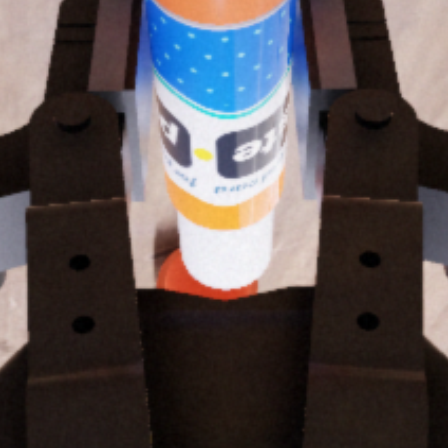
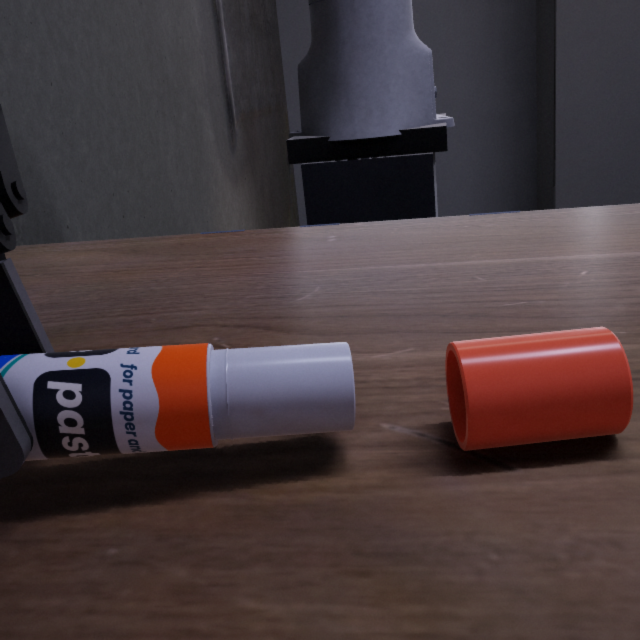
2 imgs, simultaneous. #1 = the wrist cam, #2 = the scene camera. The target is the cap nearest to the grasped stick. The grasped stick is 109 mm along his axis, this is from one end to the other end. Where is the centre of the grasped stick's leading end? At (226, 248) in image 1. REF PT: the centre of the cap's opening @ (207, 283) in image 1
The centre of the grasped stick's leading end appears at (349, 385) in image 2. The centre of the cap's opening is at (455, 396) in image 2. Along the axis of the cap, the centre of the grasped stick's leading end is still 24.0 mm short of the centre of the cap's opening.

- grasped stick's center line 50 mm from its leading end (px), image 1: (223, 130)
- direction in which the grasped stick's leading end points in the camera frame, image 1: [0.01, 0.44, 0.90]
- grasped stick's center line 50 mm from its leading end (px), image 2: (132, 400)
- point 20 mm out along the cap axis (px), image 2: (369, 405)
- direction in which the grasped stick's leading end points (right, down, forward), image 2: [1.00, -0.06, 0.07]
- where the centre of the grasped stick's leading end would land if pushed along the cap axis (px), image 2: (452, 375)
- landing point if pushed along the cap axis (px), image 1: (221, 297)
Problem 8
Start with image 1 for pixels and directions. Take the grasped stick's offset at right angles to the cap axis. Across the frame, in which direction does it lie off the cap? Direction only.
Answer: right
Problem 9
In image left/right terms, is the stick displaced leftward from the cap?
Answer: No
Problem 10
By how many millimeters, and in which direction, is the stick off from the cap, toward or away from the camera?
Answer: 4 mm toward the camera
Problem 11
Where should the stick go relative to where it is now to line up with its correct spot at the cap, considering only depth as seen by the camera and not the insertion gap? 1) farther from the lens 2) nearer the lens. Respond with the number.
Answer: 1
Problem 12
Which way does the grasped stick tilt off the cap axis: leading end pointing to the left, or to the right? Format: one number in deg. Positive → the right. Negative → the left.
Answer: +3
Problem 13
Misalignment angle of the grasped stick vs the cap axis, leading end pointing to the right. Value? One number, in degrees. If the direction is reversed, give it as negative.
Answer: +3
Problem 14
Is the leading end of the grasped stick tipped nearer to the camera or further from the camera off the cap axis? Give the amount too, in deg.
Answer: further, 4 degrees
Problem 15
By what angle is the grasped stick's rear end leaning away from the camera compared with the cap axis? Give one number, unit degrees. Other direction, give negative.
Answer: -4
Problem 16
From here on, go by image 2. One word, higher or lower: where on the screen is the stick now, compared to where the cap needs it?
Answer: higher
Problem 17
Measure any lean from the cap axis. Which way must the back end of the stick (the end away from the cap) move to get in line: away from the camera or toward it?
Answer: Away from the camera
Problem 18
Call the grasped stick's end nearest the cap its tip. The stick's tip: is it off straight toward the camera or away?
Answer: Away, by 5°.
